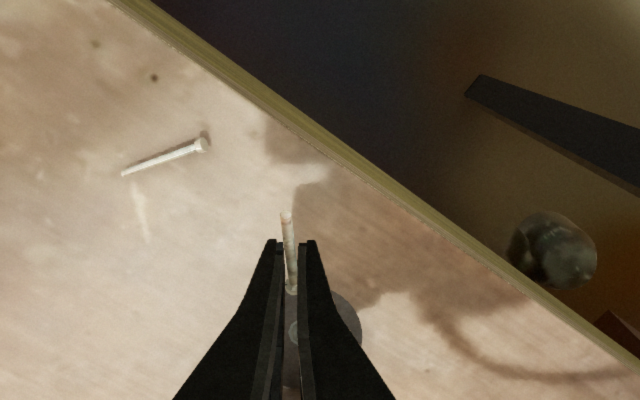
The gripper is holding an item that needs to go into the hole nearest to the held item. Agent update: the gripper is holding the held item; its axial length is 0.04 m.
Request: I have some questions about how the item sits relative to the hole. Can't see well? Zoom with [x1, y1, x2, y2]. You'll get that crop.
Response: [240, 220, 390, 370]
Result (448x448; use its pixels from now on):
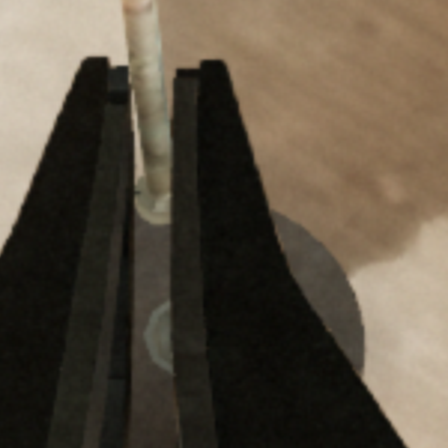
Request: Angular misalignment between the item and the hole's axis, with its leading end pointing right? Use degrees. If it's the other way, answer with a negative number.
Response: +1
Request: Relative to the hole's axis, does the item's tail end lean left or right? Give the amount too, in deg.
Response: Left, 1°
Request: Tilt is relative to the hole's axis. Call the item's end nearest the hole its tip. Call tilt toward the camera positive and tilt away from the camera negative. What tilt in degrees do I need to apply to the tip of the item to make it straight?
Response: +2°
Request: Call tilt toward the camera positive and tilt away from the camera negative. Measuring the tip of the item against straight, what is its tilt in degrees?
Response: -2°
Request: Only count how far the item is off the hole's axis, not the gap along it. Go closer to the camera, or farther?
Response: Closer.
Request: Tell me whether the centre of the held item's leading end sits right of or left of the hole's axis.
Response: Left
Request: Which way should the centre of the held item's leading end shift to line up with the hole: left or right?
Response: Right
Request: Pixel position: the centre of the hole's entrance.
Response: (192, 335)
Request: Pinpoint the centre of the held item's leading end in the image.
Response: (162, 202)
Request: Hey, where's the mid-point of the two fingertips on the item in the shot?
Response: (153, 91)
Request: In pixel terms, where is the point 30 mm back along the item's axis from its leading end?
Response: (143, 47)
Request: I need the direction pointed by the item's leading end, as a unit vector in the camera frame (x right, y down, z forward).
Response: [0.03, 0.67, 0.74]
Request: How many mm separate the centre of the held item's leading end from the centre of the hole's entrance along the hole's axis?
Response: 21.0 mm
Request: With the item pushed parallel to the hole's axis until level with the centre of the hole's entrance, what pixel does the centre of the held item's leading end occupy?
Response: (169, 294)
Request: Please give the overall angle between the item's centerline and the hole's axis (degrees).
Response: 3°
